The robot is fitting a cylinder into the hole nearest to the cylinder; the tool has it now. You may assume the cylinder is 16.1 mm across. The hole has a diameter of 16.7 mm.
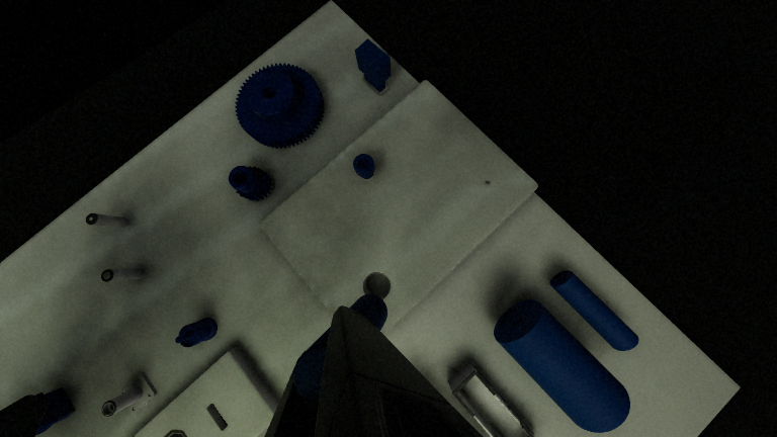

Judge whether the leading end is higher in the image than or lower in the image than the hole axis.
lower
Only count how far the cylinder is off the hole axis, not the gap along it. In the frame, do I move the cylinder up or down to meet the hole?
up
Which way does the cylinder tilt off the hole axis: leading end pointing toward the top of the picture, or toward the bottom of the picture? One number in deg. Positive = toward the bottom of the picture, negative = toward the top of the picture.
-8
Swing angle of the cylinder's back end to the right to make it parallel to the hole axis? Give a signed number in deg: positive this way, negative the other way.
+9
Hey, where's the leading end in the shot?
[370, 311]
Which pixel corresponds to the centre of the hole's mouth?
[376, 286]
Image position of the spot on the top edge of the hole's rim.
[376, 271]
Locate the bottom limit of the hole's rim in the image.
[376, 300]
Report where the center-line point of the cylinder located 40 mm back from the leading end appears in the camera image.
[334, 360]
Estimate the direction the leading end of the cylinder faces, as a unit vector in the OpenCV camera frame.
[0.20, 0.01, 0.98]
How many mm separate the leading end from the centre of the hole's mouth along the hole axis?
Unclear from nearly end-on: roughly 29 to 45 mm. A side view would settle it.
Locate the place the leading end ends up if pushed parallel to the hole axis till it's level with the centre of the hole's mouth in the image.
[377, 297]
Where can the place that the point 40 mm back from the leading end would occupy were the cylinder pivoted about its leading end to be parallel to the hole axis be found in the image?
[356, 342]
